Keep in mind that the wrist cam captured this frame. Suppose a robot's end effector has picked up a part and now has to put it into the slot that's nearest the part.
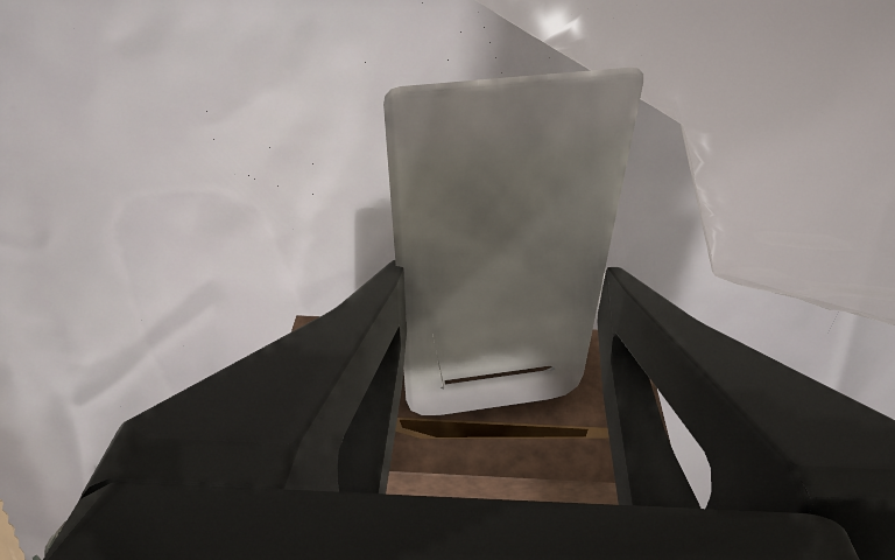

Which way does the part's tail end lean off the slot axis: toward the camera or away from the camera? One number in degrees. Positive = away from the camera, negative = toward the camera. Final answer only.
-1
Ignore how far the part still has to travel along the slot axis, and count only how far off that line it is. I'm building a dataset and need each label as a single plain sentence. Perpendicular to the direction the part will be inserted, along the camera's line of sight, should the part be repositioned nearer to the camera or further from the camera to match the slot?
It should be repositioned nearer to the camera.
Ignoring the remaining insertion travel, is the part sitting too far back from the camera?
Yes.
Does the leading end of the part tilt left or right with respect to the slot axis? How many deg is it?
1 degree right
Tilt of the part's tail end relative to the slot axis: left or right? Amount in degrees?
1 degree left
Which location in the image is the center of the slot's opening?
(493, 432)
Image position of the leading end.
(494, 408)
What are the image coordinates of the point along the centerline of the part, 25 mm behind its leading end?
(500, 339)
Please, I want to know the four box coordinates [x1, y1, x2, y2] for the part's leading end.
[424, 397, 563, 419]
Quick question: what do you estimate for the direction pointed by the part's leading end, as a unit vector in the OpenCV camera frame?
[0.00, 0.74, 0.67]
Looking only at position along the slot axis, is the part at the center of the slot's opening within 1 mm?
No
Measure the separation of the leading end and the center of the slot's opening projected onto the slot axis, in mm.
3.1
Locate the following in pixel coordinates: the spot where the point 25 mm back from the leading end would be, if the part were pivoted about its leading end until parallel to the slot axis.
(502, 338)
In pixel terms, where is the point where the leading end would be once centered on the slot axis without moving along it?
(494, 424)
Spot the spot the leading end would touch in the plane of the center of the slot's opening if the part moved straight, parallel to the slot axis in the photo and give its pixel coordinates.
(493, 416)
